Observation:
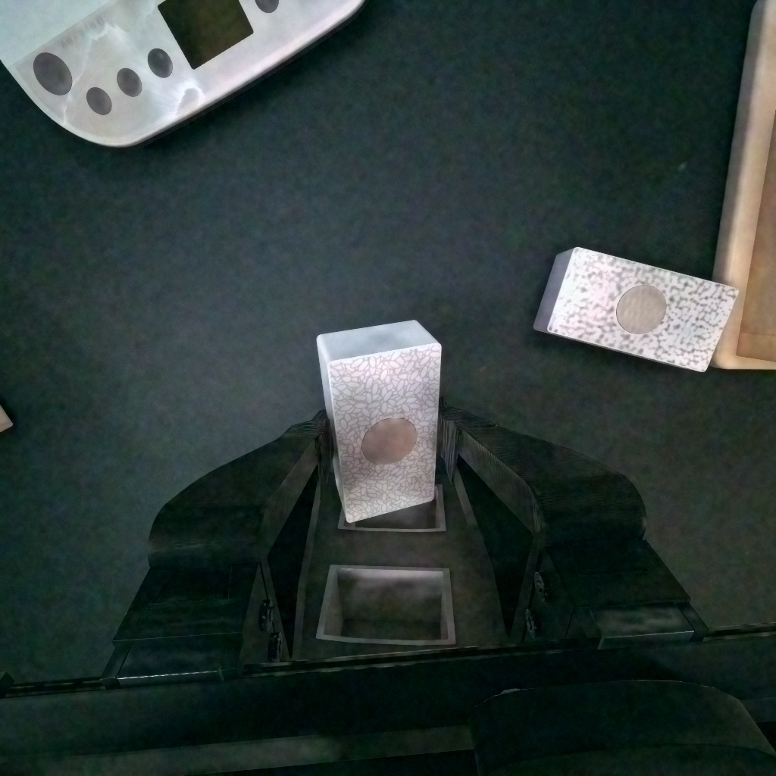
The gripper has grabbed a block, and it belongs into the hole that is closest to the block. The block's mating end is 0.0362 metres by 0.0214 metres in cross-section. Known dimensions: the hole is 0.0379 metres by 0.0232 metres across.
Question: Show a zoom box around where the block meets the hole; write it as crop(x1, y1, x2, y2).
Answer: crop(270, 290, 570, 590)
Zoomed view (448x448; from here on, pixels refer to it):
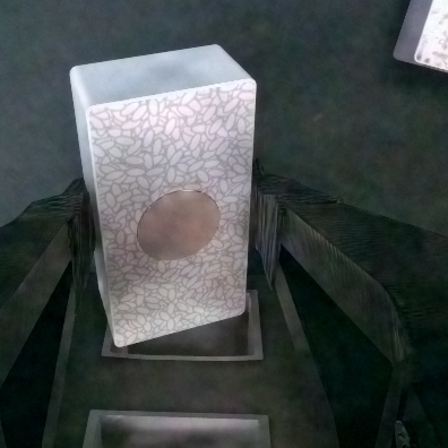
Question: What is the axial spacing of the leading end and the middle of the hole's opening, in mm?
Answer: 4.5 mm
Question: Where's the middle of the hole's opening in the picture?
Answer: x=183, y=321
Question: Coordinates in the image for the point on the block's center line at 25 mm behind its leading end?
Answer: x=166, y=234
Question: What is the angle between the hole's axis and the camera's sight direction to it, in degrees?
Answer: 43°
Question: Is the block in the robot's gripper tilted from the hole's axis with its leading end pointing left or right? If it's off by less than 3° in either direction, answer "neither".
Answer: neither
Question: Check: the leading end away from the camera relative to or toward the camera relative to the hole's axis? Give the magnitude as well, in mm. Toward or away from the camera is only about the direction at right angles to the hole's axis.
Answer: Away, 2.7 mm
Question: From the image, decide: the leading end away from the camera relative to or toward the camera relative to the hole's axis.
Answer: Away
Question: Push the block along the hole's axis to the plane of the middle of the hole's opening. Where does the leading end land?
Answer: x=171, y=315
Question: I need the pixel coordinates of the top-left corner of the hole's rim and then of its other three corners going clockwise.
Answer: x=121, y=290, x=250, y=292, x=254, y=357, x=109, y=354
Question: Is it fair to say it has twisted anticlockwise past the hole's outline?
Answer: Yes
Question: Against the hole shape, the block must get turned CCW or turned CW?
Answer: CW
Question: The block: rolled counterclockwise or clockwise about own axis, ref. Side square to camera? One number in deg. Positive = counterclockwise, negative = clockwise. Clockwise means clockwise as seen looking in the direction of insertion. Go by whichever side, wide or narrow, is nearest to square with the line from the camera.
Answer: +15
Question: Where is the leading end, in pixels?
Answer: x=170, y=303
